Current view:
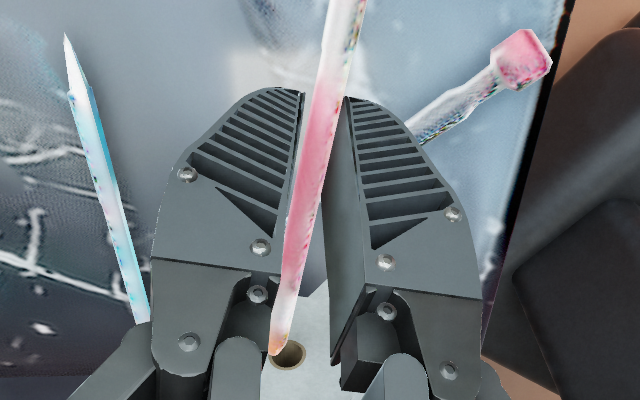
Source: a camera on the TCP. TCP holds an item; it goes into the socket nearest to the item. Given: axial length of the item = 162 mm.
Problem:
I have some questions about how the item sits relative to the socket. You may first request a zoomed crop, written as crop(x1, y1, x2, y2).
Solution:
crop(220, 260, 360, 400)
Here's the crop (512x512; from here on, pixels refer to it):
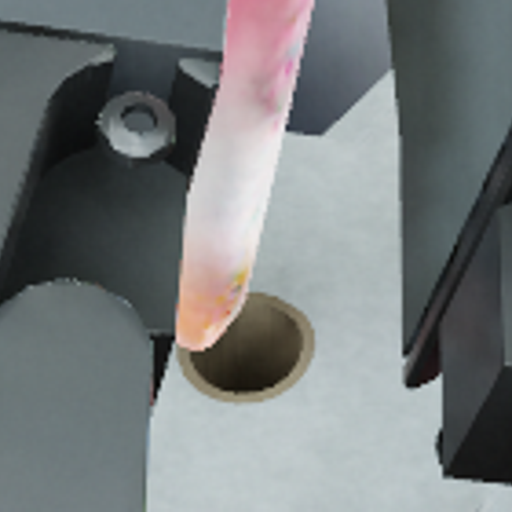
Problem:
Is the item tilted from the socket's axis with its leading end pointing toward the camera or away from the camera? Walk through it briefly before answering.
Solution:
If it were straight, the item would be seen about 38° from end-on
It's seen about 45° from end-on
Its rear end leans 45 - 38 = 7° away from the camera, so its leading end points toward the camera
Answer: Toward
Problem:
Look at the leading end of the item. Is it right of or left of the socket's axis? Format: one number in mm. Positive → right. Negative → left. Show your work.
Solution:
Leading end at x=193, y=332, socket at x=246, y=345
Gap along the axis ≈ 4.8 mm
Pushed straight in, it lands at x=196, y=367
Its miss has a component of 51.2 px left
Scale that way ≈ 11.42 px/mm
Offset = 51.2 / 11.42 = 4.5 mm
Answer: -4.5
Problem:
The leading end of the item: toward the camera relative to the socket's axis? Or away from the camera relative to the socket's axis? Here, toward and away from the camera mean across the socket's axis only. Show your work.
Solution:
Leading end at x=193, y=332, socket at x=246, y=345
Gap along the axis ≈ 4.8 mm
Pushed straight in, it lands at x=196, y=367
Its miss has a component of 16.9 px toward the camera
Scale that way ≈ 9.33 px/mm
Offset = 16.9 / 9.33 = 1.8 mm
Answer: Toward
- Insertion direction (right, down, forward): [0.00, 0.80, 0.60]
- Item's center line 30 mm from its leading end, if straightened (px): x=172, y=85
